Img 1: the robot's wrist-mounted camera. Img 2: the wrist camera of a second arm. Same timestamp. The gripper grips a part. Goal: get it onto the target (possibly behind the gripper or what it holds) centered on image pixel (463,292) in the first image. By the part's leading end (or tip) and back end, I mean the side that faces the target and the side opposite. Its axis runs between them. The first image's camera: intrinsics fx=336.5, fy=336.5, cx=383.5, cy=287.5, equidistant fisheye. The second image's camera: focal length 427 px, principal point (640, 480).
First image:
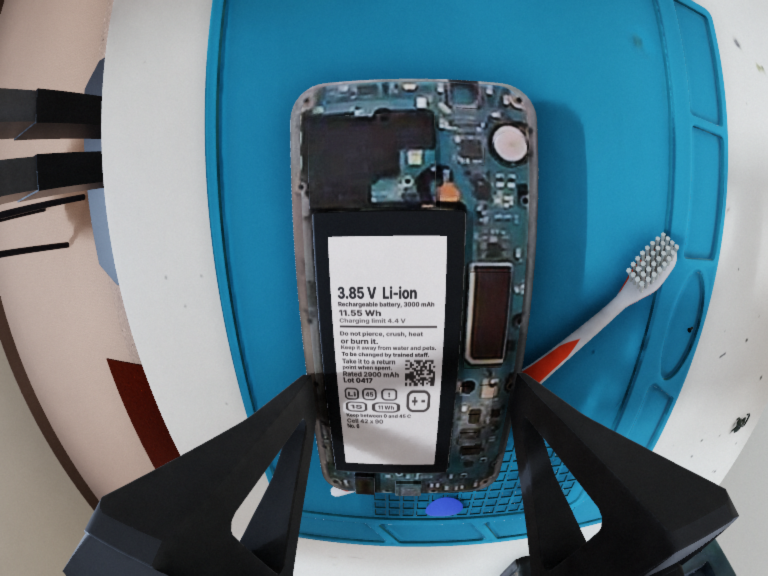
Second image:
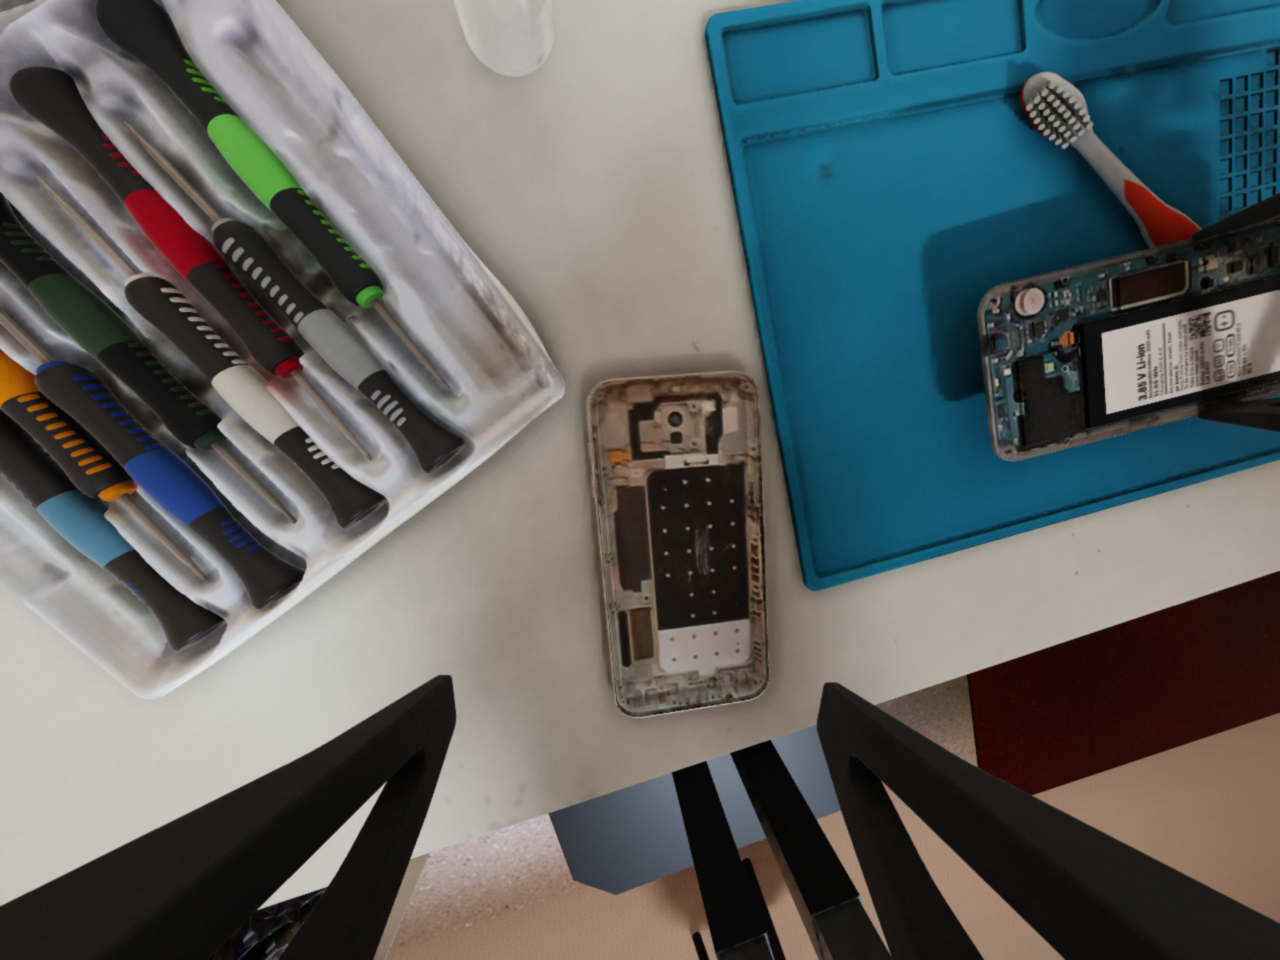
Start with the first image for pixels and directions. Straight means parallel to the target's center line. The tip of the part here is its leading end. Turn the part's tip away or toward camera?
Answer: toward
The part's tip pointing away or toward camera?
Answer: away
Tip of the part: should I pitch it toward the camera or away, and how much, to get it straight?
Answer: Toward, 3°
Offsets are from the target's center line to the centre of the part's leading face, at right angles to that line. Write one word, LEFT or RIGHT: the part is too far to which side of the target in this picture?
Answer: LEFT
